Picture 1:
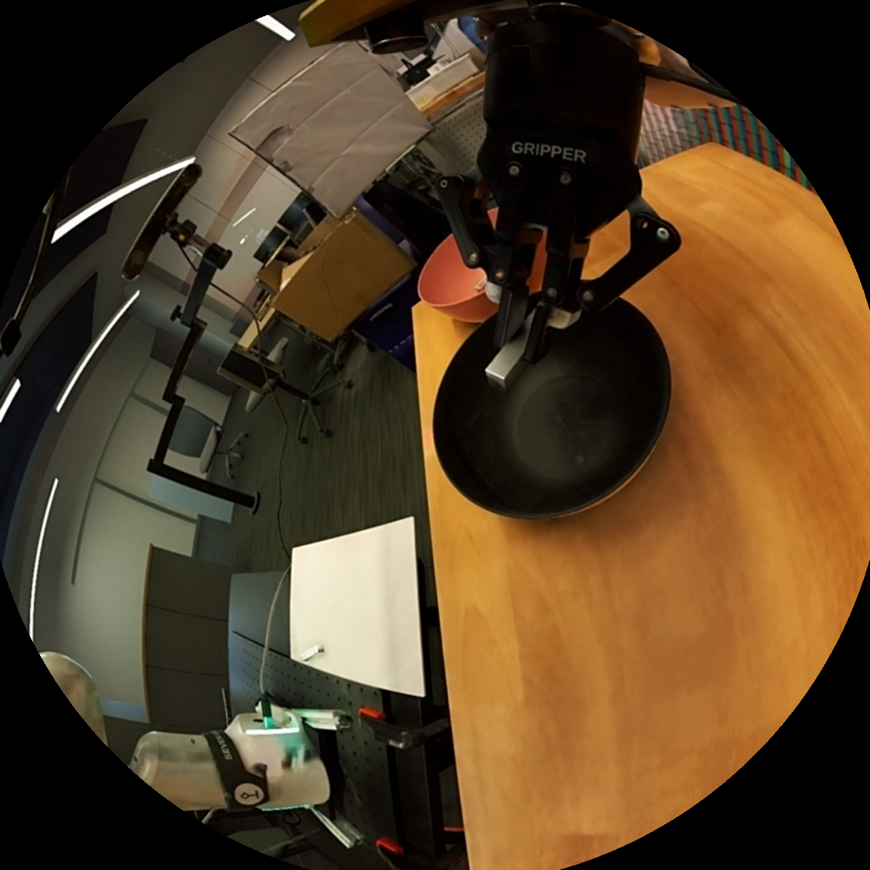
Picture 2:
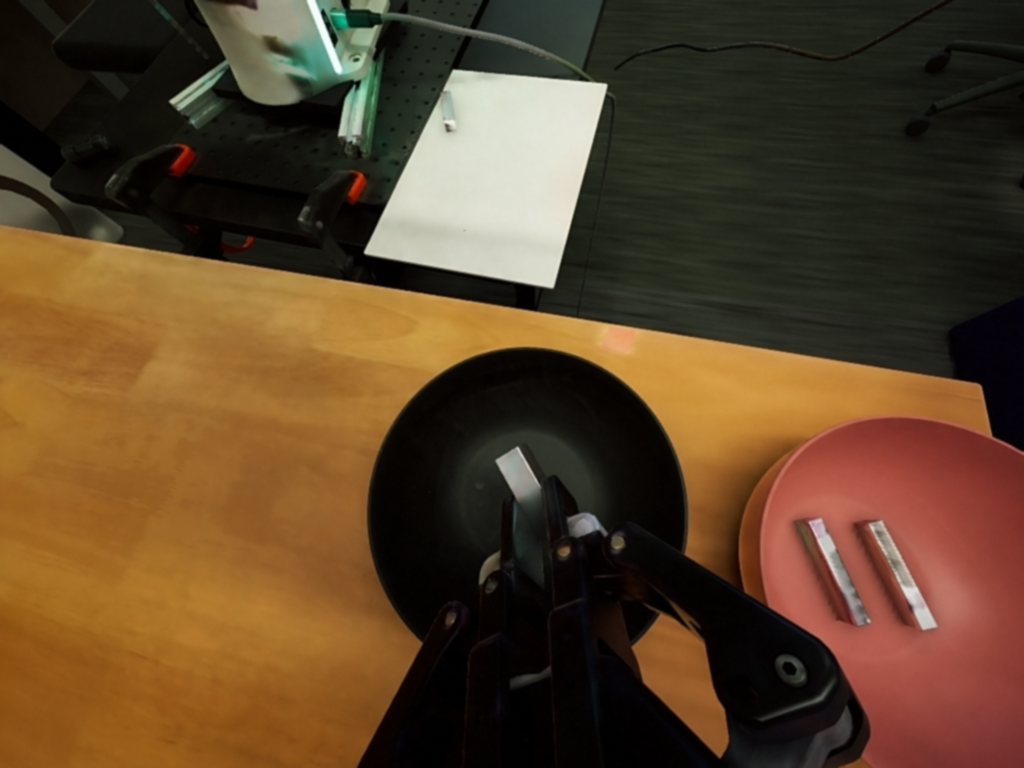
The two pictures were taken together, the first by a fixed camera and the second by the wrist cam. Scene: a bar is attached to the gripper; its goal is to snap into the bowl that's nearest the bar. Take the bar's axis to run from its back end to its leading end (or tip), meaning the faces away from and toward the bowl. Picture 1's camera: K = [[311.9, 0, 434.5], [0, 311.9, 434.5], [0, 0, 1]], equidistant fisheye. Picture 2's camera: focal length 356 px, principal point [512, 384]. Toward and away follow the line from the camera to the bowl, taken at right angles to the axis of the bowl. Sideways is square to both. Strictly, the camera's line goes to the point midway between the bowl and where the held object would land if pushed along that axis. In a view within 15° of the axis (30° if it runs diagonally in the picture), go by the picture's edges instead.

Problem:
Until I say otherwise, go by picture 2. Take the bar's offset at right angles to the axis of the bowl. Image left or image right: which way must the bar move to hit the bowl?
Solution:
Image left
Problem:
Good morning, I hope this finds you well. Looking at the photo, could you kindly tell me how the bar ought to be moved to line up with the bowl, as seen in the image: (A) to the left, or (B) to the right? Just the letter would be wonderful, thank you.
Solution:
A
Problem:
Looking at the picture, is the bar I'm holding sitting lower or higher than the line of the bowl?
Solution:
lower
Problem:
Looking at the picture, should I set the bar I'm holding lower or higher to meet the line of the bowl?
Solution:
higher
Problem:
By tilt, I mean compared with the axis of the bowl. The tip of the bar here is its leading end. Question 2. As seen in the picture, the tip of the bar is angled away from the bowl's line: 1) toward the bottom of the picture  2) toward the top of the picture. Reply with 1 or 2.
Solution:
2
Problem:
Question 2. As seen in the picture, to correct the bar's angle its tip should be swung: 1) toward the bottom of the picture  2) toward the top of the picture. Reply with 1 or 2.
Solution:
1
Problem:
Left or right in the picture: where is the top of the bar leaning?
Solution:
Left
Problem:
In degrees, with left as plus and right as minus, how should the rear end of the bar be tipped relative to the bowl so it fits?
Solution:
-10.3°
